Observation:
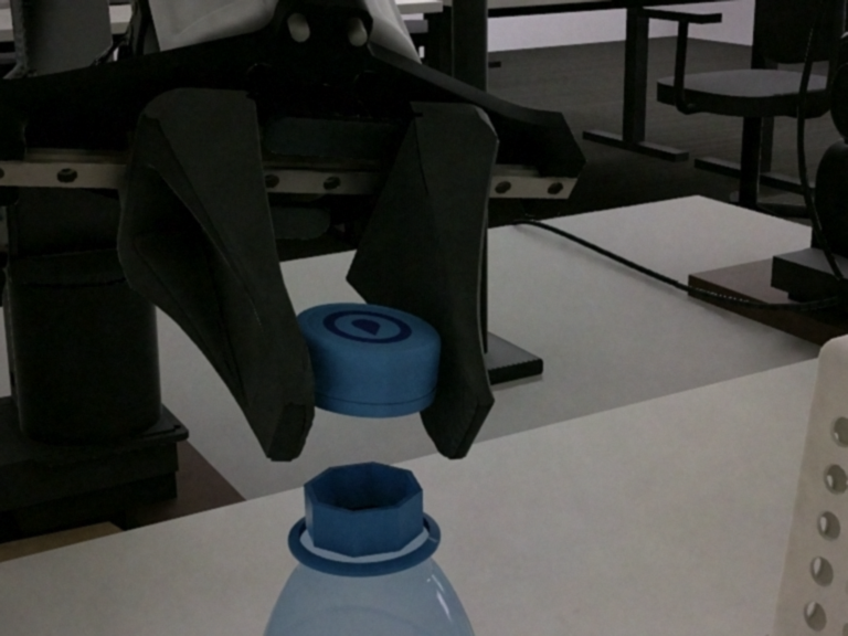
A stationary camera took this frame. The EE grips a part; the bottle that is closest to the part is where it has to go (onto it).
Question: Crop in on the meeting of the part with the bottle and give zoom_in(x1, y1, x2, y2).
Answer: zoom_in(240, 290, 540, 590)
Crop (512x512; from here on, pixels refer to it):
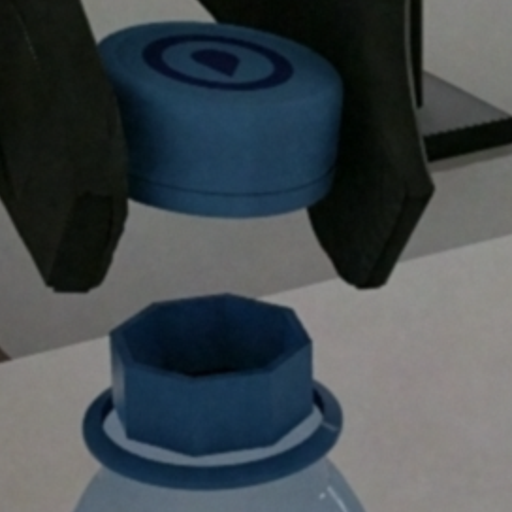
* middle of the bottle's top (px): (210, 336)
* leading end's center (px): (204, 164)
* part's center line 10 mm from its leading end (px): (214, 87)
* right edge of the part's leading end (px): (332, 177)
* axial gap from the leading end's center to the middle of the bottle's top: 22.7 mm
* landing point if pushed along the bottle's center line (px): (210, 335)
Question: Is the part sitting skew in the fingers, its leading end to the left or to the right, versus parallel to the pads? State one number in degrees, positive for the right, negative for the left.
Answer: -1
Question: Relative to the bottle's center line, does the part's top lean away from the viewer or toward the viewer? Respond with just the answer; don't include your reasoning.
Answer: toward
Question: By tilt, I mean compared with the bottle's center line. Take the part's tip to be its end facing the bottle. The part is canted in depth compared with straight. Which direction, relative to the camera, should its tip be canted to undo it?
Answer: Toward the camera
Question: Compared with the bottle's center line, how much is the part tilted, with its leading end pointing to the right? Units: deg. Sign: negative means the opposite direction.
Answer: -8
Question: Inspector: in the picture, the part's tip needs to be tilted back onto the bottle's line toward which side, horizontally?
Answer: Right
